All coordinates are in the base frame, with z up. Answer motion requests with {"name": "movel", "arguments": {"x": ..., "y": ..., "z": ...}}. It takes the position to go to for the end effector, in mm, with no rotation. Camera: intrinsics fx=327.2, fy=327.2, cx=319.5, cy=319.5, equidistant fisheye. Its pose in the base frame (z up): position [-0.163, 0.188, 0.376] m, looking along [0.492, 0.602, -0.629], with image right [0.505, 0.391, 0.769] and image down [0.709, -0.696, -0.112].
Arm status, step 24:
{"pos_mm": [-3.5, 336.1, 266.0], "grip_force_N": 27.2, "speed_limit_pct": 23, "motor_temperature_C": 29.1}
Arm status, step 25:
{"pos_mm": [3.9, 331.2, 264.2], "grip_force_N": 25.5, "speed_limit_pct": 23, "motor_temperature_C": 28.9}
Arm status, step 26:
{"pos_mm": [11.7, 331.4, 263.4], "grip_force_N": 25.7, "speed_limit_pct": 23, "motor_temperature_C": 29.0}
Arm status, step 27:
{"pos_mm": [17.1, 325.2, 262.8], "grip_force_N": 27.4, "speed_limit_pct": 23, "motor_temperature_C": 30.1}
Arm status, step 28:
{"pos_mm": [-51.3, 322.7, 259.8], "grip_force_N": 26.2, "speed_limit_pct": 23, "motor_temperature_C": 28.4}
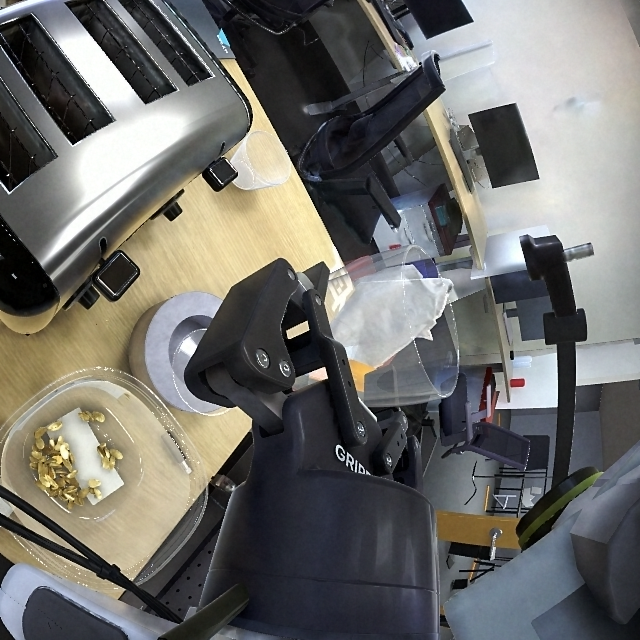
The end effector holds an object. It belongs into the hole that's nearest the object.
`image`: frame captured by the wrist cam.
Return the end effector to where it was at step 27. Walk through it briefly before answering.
Now at [-51.3, 322.7, 259.8]
Move by [68.4, 2.5, 3.0]
x: -51.3 + 68.4 = 17.1
y: 322.7 + 2.5 = 325.2
z: 259.8 + 3.0 = 262.8
Answer: {"name": "movel", "arguments": {"x": 17.1, "y": 325.2, "z": 262.8}}
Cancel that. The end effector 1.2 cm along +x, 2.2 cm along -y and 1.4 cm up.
{"name": "movel", "arguments": {"x": -39.3, "y": 300.7, "z": 273.8}}
